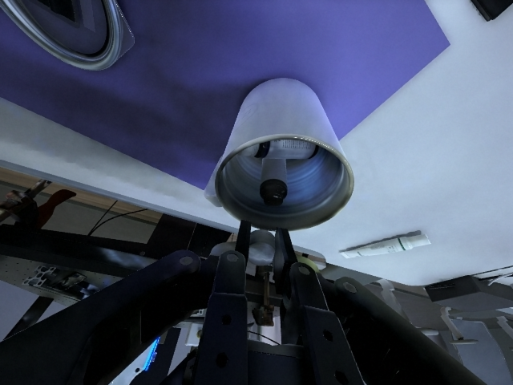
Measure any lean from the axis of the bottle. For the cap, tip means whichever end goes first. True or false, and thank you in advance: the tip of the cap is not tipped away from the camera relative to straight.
False

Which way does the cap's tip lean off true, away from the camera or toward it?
Away

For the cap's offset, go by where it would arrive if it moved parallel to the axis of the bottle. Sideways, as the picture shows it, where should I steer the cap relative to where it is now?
Further right

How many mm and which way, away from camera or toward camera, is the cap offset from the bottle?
7.7 mm away from the camera.
